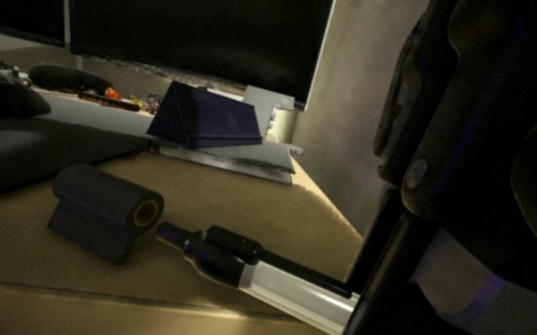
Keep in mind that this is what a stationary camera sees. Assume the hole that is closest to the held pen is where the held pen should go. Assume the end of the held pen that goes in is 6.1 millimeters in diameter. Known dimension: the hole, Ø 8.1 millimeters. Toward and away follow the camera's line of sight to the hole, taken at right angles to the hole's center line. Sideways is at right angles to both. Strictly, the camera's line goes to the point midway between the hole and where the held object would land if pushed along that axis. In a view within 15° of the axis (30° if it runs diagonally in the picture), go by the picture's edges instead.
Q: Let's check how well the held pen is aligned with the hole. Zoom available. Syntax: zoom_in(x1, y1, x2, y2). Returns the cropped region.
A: zoom_in(80, 150, 220, 290)
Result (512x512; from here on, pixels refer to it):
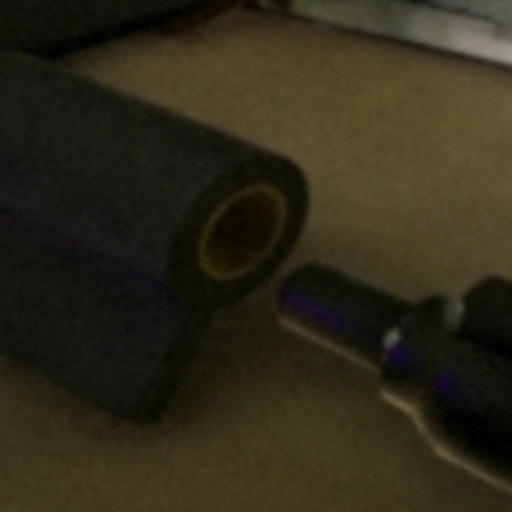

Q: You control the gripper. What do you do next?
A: Move the held pen 2.6 mm toward the top of the picture. Then push it straight in.
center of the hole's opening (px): [244, 231]
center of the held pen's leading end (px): [292, 287]
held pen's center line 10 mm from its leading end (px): [380, 328]
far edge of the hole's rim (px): [270, 243]
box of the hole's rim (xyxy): [204, 190, 281, 273]
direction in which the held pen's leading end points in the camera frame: [-0.92, -0.28, 0.27]
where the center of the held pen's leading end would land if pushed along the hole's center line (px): [230, 258]
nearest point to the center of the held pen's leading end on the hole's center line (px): [306, 258]
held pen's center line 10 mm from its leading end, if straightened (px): [381, 327]
